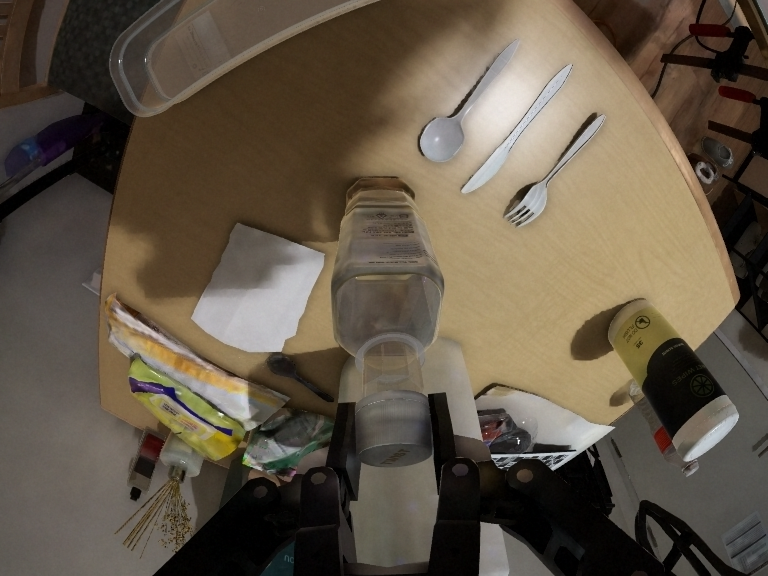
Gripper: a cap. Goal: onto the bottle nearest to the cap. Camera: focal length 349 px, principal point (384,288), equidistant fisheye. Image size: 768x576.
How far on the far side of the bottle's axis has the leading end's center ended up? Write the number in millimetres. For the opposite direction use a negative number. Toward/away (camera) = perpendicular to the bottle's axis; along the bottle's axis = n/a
+4

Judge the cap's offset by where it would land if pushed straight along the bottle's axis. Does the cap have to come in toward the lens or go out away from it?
in

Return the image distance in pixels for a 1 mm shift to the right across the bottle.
2.4

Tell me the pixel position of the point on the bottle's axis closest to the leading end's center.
(392,403)

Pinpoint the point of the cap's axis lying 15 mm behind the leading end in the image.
(394,441)

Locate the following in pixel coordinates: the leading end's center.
(392,408)

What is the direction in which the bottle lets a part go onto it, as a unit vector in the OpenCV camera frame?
[-0.03, -0.56, 0.83]

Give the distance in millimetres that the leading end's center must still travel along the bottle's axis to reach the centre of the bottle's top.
5 mm

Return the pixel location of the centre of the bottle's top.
(392,394)

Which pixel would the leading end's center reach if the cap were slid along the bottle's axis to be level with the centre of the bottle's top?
(392,399)

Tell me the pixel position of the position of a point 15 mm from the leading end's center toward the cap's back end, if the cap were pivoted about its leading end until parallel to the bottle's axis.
(394,438)

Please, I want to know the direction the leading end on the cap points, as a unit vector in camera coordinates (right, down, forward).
[-0.04, -0.69, 0.73]

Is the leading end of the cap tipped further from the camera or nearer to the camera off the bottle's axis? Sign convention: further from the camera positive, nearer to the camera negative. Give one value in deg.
-10

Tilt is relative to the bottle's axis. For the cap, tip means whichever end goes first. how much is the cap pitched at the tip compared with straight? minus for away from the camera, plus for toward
+10°
